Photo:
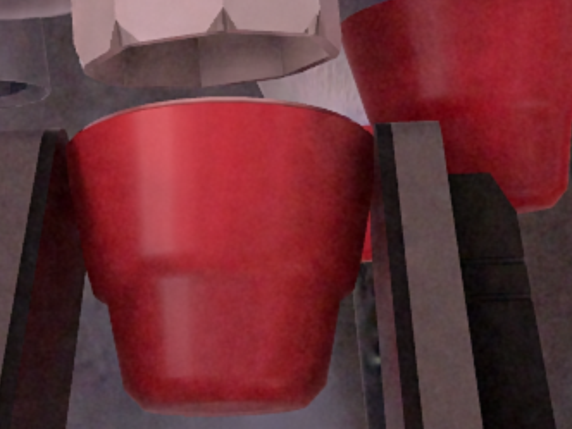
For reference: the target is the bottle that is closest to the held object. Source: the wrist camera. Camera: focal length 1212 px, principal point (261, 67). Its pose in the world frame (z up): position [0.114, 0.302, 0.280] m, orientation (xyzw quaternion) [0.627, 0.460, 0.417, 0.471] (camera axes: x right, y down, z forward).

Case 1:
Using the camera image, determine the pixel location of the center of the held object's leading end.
(222, 148)
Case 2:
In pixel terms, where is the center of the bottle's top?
(212, 62)
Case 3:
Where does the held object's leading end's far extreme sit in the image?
(224, 191)
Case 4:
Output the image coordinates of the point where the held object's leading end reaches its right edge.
(378, 145)
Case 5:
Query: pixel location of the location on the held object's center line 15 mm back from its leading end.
(223, 281)
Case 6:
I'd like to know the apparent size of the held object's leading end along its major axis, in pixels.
315
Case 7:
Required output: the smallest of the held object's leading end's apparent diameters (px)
98
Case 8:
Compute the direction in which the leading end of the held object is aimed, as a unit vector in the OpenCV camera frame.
[-0.02, -0.93, 0.37]
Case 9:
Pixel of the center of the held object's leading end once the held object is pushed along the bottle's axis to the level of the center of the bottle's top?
(216, 76)
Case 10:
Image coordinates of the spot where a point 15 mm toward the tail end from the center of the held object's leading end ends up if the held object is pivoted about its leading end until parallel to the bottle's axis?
(233, 283)
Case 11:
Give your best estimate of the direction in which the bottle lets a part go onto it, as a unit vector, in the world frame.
[0.00, 0.00, -1.00]
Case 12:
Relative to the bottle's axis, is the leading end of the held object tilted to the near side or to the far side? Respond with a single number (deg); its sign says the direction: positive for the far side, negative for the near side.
+10
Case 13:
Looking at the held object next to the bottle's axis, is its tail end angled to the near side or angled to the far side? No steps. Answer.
near side
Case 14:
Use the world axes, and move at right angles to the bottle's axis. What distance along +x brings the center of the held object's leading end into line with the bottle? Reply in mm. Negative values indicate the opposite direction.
-7
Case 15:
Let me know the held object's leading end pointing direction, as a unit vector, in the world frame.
[0.18, 0.02, -0.98]
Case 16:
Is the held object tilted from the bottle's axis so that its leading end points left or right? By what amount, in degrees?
4° right
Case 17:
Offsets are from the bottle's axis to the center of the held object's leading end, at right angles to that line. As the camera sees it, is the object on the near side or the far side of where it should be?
the far side
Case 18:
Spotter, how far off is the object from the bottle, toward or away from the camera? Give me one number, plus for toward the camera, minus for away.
-8 mm
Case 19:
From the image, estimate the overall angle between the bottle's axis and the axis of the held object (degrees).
10
